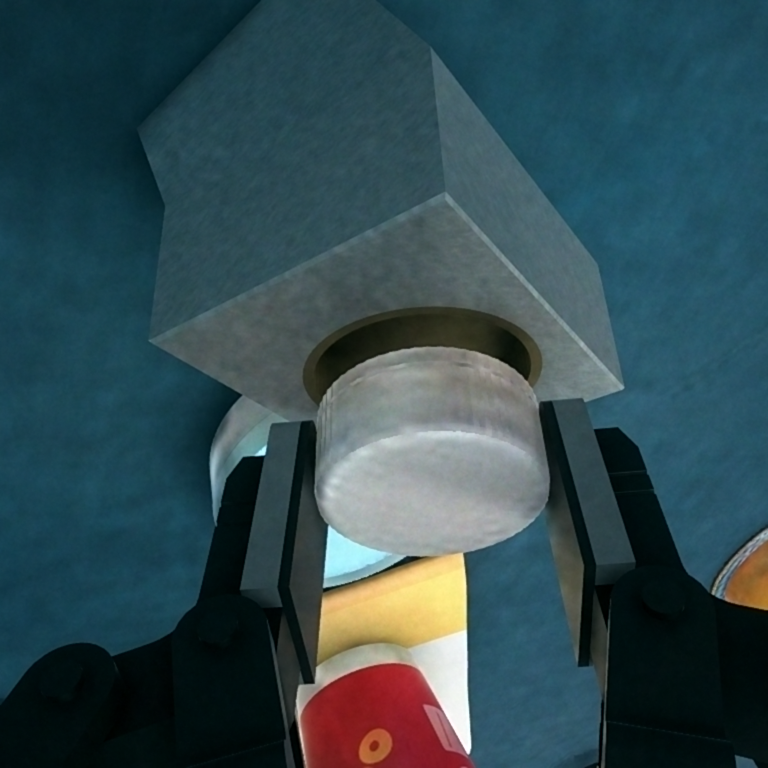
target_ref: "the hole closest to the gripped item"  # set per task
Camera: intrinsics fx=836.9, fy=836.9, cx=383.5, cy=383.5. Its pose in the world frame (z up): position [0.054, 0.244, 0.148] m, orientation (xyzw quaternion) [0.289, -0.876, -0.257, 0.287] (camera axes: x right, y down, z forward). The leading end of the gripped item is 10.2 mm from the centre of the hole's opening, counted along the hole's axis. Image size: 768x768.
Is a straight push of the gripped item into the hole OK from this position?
Not yet. Swing the gripped item's tail end 9° away from the viewer, pivoting on its leading end. Move the gripped item 2 mm away from the viewer. Then slide it straight in.
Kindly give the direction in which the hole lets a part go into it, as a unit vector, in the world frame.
[0.00, -0.43, -0.90]
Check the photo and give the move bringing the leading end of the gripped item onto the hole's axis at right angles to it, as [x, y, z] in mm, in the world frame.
[-1.6, 1.5, -0.7]
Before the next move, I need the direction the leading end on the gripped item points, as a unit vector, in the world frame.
[-0.13, -0.34, -0.93]
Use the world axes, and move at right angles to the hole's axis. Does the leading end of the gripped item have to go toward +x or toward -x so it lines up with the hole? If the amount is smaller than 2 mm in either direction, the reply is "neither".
neither
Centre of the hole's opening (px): (422, 377)
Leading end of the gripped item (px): (427, 420)
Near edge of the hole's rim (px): (417, 314)
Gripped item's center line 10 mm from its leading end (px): (430, 467)
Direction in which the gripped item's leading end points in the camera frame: [-0.02, -0.77, 0.64]
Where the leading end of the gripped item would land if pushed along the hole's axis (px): (423, 370)
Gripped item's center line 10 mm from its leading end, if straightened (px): (431, 471)
